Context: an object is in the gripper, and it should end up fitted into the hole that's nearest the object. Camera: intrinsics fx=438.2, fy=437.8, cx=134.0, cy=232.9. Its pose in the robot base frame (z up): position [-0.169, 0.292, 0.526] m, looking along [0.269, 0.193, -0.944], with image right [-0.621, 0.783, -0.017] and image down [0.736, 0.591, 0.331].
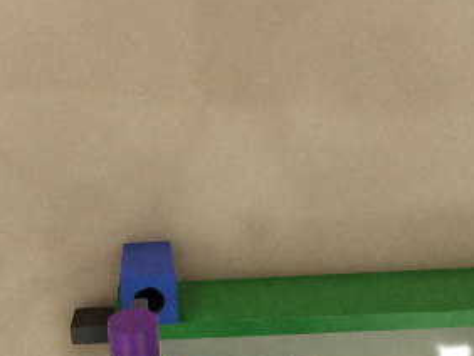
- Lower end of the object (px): (139,304)
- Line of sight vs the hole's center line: 28.2°
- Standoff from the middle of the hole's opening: 7.4 mm
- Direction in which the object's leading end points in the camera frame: [0.01, -0.32, 0.95]
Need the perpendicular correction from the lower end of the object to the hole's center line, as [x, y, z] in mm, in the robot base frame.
[-0.9, 5.3, 0.0]
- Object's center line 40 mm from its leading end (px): (139,351)
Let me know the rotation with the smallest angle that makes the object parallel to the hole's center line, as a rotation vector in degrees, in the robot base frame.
[0, 0, 0]
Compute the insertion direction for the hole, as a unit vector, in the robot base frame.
[0.00, 0.00, -1.00]
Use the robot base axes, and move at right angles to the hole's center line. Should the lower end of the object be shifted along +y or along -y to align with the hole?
+y
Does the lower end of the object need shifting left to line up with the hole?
No
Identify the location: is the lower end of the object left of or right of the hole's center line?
Left
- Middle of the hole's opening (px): (149,301)
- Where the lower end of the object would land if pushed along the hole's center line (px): (139,296)
